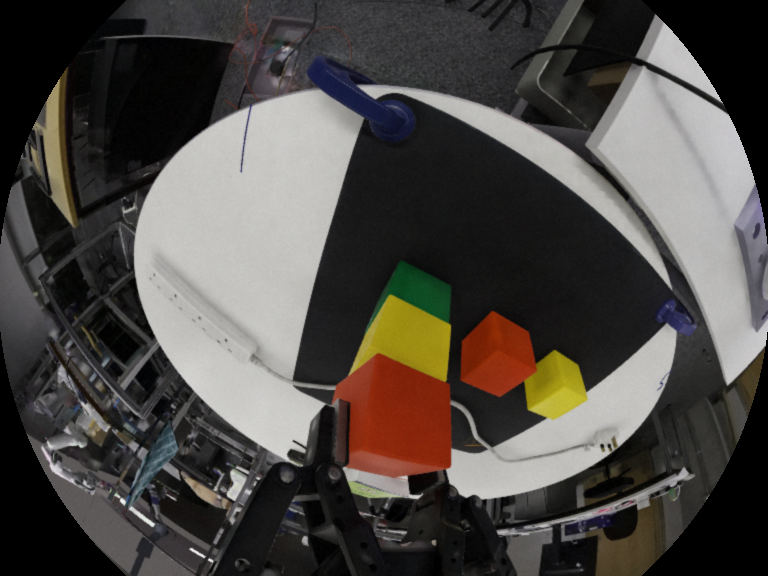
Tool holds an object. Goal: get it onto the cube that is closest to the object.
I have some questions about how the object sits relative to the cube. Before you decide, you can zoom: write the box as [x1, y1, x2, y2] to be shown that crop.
[230, 320, 460, 550]
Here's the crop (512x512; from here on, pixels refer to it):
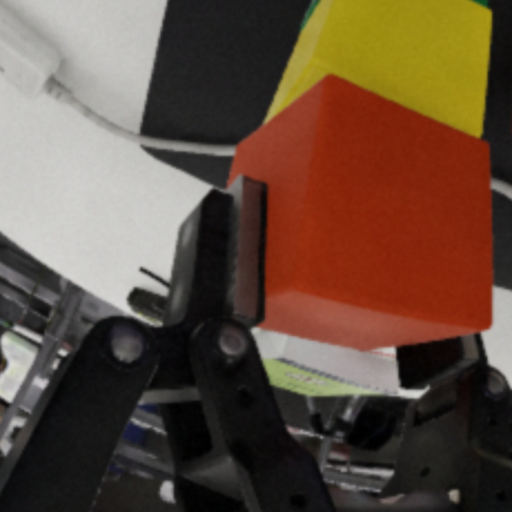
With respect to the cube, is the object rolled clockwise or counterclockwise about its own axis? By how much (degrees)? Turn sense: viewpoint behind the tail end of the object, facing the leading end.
clockwise, 11°
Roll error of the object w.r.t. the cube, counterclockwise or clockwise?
clockwise
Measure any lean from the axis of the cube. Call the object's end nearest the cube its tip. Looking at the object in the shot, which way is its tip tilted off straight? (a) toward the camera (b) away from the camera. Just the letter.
a
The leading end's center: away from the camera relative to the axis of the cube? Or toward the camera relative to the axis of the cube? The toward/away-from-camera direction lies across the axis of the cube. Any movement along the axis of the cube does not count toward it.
toward
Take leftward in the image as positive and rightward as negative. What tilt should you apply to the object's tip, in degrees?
-8°
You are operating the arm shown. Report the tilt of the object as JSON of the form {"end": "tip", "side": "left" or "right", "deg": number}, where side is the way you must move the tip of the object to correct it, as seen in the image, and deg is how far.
{"end": "tip", "side": "right", "deg": 8}
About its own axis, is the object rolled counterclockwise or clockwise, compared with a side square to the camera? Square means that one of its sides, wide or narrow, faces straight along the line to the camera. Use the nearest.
clockwise
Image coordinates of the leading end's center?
(358, 145)
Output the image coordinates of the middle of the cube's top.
(359, 144)
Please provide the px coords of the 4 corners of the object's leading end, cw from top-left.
(235, 143), (329, 68), (492, 140), (378, 197)
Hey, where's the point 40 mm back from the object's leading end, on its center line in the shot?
(341, 289)
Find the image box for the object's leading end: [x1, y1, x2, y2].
[235, 68, 492, 197]
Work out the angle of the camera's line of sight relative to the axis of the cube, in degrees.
57°
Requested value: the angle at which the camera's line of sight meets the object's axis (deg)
62°
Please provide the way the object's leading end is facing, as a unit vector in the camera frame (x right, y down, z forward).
[0.11, -0.65, 0.75]
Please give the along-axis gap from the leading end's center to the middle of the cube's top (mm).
4.5 mm
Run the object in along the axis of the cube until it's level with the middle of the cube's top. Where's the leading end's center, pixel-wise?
(361, 131)
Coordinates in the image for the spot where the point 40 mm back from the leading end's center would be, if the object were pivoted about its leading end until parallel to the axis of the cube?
(319, 281)
